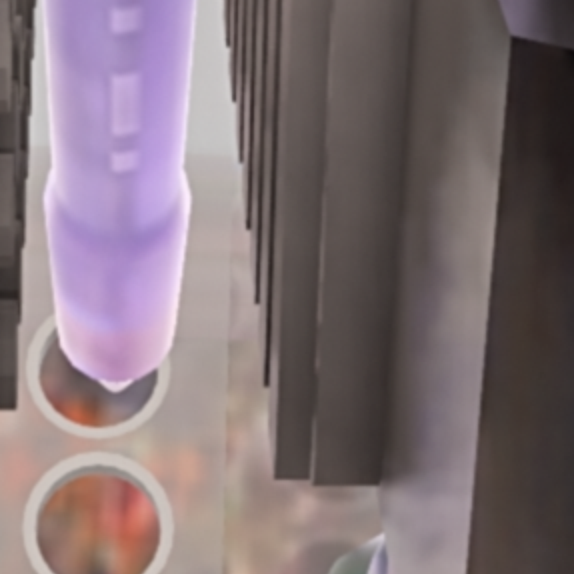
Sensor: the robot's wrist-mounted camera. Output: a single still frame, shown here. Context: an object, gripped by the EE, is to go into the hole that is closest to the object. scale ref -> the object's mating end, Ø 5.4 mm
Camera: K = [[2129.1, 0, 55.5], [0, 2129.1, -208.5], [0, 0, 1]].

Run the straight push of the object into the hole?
Yes. It's lined up and straight, so push it straight in.

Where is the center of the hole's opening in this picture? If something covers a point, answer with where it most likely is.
(98, 367)

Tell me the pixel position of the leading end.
(115, 384)

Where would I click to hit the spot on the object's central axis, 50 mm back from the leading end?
(117, 165)

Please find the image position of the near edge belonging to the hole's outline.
(100, 427)

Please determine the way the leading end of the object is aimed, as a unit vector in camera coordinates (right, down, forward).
[0.02, 0.56, 0.83]

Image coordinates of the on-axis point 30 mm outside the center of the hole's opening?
(92, 238)

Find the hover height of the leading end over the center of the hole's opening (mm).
0.7 mm

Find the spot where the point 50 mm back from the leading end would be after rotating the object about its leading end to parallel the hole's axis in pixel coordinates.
(109, 150)

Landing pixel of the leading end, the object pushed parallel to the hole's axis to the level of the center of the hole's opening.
(115, 387)

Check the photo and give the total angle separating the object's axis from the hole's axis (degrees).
2 degrees
